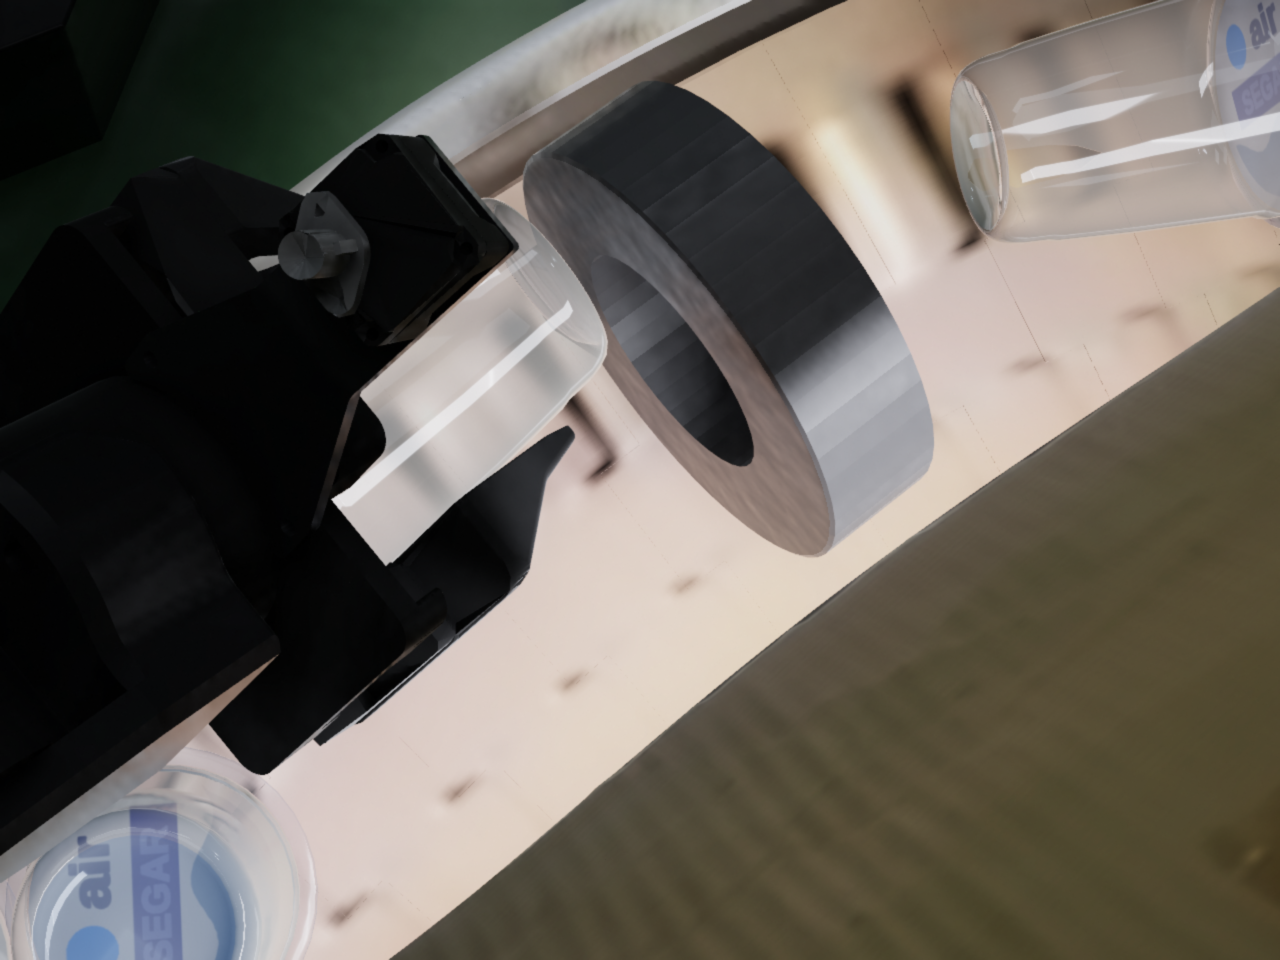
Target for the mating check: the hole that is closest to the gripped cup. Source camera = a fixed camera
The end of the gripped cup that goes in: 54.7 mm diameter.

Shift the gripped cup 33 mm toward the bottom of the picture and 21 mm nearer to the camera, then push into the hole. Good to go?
Yes. It's already straight, so go ahead.

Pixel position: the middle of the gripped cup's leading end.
(548, 275)

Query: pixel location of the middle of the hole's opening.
(670, 362)

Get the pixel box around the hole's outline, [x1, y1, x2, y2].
[591, 255, 753, 466]

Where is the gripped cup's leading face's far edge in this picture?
(532, 290)

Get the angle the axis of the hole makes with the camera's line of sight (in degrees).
74°

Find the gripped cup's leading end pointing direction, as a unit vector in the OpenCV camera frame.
[0.76, -0.62, 0.20]

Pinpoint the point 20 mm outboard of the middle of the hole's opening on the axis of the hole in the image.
(601, 414)

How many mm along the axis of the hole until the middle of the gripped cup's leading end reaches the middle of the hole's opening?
6 mm

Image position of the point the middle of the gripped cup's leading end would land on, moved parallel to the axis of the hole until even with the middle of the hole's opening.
(568, 261)

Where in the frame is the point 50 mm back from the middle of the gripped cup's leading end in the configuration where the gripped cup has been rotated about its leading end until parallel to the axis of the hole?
(375, 398)
